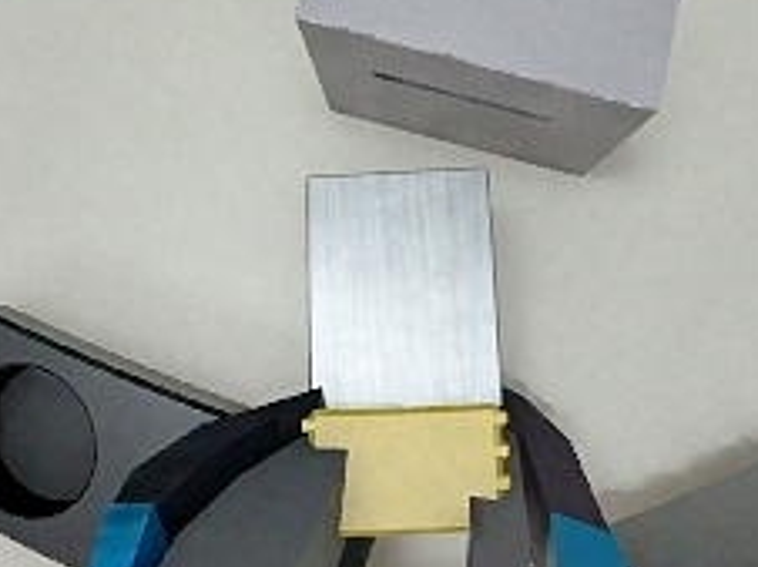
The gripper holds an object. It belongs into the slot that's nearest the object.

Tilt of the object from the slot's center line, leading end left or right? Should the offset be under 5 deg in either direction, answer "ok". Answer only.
Left

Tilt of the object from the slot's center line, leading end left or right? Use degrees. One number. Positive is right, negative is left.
-17

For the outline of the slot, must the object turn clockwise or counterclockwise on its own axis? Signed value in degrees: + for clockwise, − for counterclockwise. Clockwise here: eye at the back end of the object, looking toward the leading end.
4

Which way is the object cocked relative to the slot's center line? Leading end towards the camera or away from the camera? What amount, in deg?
Away, 7 deg

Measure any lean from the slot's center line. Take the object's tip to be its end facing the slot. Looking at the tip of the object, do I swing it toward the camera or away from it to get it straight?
Toward

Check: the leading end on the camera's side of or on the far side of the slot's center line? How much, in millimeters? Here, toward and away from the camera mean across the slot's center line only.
Hard to tell from this view: probably between 4 mm to the camera's side and 10 mm to the far side. A closer look or another angle would help.

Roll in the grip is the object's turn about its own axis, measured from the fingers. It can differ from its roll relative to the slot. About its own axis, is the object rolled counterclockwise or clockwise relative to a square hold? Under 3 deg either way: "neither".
neither

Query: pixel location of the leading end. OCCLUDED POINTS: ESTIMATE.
[397, 172]

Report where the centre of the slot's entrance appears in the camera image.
[462, 97]

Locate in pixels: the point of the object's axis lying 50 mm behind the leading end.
[405, 381]

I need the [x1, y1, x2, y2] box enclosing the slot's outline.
[372, 71, 552, 123]

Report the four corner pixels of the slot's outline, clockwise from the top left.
[372, 71], [552, 118], [549, 123], [373, 76]

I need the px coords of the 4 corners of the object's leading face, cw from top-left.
[309, 175], [485, 165], [484, 169], [311, 178]

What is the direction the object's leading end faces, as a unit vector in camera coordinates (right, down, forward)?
[-0.04, -0.94, 0.35]

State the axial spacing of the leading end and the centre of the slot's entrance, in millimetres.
23 mm

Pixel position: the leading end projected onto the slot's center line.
[438, 184]

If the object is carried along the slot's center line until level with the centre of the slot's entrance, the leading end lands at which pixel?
[421, 85]

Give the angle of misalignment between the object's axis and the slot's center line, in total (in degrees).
19 deg
